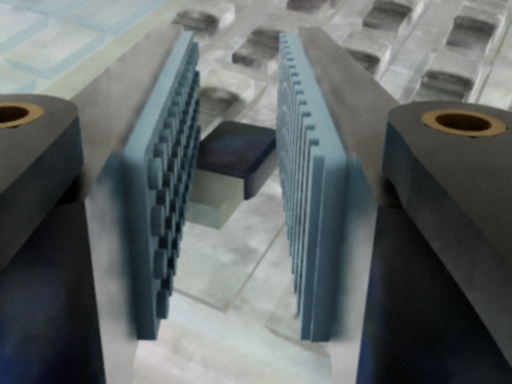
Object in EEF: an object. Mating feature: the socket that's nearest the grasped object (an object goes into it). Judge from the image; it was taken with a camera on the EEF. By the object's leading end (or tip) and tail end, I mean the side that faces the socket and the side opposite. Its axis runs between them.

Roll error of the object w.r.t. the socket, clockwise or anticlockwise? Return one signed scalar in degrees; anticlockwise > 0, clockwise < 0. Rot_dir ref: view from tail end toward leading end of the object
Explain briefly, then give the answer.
Across its leading end, its midline runs from (190, 179) to (259, 195)
Matched to the socket, that would run from (192, 177) to (257, 197)
So it's rolled about 5° anticlockwise
So: 5
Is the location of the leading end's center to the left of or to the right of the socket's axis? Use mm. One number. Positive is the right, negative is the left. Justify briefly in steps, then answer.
Leading end at (224, 187), socket at (226, 230)
Gap along the axis ≈ 13.9 mm
Pushed straight in, it lands at (227, 236)
Its miss has a component of 0.8 px to the right
Scale that way ≈ 4.8 px/mm
Offset = 0.8 / 4.8 = 0.2 mm
So: 0.2
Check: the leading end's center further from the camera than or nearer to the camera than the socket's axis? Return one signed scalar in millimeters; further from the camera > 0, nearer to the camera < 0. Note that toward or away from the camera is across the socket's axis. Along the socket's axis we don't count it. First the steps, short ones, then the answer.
Leading end at (224, 187), socket at (226, 230)
Gap along the axis ≈ 13.9 mm
Pushed straight in, it lands at (227, 236)
Its miss has a component of 6.1 px nearer to the camera
Scale that way ≈ 3.5 px/mm
Offset = 6.1 / 3.5 = 1.7 mm
So: -1.7
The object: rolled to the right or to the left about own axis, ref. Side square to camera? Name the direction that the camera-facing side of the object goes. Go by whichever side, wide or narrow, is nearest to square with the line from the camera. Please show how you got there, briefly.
Across its leading end, its midline runs from (190, 179) to (259, 195)
Square to the camera, that would run from (186, 187) to (261, 186)
So it's rolled about 26° to the left
So: Left
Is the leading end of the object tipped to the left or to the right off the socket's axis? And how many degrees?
2° left
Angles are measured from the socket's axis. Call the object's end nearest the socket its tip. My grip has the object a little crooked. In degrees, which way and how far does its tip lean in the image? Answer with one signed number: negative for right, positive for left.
2°
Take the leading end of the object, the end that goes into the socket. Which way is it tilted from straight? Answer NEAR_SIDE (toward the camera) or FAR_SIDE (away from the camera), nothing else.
NEAR_SIDE
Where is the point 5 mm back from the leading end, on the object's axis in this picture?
(223, 164)
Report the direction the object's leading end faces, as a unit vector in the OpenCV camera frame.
[-0.01, 0.84, 0.54]
